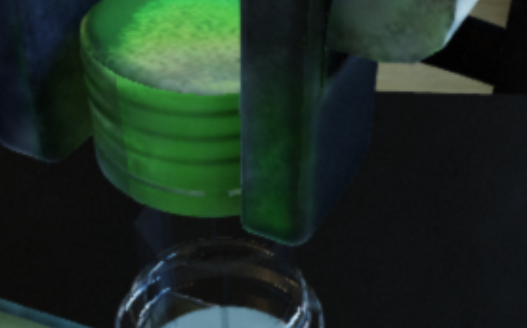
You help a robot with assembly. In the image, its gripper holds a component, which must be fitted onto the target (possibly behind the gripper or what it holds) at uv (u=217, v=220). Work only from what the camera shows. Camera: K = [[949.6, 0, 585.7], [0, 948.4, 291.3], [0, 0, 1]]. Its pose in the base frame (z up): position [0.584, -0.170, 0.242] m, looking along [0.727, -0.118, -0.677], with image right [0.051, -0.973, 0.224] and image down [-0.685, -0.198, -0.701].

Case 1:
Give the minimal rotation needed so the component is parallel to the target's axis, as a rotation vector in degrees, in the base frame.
[1, 0, 0]

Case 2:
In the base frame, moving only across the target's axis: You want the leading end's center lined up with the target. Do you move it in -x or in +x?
+x

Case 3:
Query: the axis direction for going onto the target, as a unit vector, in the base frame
[0.00, 0.00, -1.00]

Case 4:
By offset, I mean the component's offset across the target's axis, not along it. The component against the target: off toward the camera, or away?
toward the camera

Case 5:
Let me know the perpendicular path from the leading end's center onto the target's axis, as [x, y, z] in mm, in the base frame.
[2.0, 0.4, 0.0]
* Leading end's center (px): (211, 150)
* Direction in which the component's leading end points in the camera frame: [-0.21, 0.70, 0.68]
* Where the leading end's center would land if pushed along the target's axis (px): (216, 229)
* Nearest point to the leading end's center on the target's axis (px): (213, 141)
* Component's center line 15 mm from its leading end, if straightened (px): (206, 45)
